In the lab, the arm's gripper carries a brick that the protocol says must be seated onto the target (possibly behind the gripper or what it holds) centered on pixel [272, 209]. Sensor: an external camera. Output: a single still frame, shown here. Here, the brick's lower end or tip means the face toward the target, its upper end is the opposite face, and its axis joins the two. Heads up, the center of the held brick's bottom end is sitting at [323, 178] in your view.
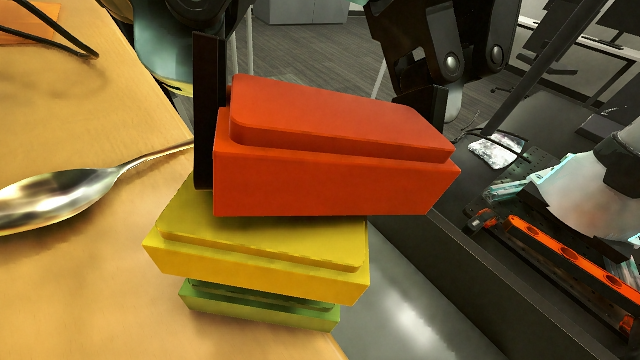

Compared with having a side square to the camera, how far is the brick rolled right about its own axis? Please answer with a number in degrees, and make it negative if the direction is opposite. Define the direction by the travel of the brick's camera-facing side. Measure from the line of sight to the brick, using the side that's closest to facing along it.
28
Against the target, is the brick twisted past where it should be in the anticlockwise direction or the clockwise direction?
anticlockwise
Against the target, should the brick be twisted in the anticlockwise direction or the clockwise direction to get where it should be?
clockwise
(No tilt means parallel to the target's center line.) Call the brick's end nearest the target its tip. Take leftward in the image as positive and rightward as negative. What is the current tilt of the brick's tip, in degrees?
6°
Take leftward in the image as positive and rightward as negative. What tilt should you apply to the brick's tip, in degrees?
-6°
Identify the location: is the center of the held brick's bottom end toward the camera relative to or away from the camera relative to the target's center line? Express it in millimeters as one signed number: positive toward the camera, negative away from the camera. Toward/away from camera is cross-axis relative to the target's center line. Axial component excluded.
-11.0
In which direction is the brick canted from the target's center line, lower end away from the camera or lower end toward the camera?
toward
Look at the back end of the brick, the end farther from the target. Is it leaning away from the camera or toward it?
Away
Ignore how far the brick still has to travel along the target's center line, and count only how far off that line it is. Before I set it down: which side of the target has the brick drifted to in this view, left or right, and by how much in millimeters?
Right, 14.5 millimeters
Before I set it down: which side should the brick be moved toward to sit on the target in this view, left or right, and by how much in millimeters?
Left, 14.5 millimeters
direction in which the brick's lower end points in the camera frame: [-0.27, 0.74, 0.62]
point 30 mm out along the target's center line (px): [275, 126]
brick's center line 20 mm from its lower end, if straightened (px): [336, 126]
